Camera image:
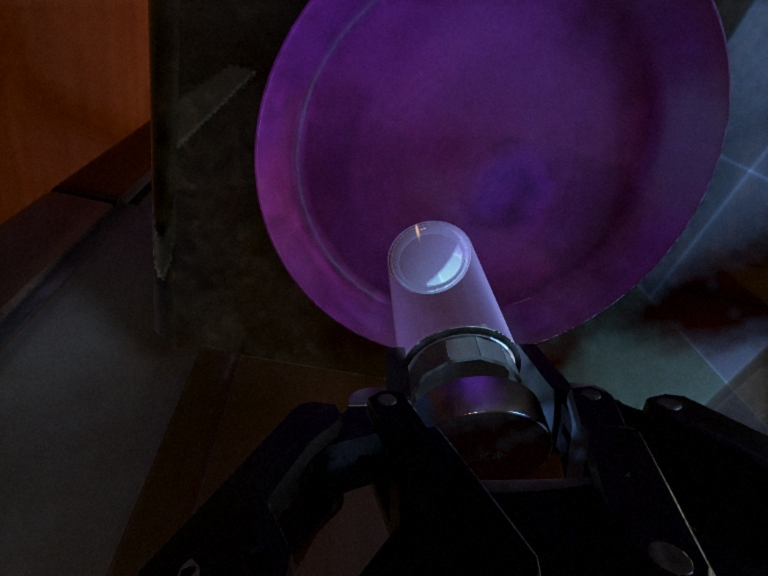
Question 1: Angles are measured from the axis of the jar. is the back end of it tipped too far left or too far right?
left
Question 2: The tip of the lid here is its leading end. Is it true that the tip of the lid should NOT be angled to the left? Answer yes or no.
no
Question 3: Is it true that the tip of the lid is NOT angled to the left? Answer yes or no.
yes
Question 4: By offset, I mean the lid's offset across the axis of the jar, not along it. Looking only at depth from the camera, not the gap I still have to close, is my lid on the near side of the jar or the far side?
It's on the far side.
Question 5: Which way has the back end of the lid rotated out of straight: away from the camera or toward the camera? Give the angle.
Away from the camera, 1.7°
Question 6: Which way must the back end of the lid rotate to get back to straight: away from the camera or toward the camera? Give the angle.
Toward the camera, 1.7°
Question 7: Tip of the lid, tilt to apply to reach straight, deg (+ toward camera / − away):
-1.7°
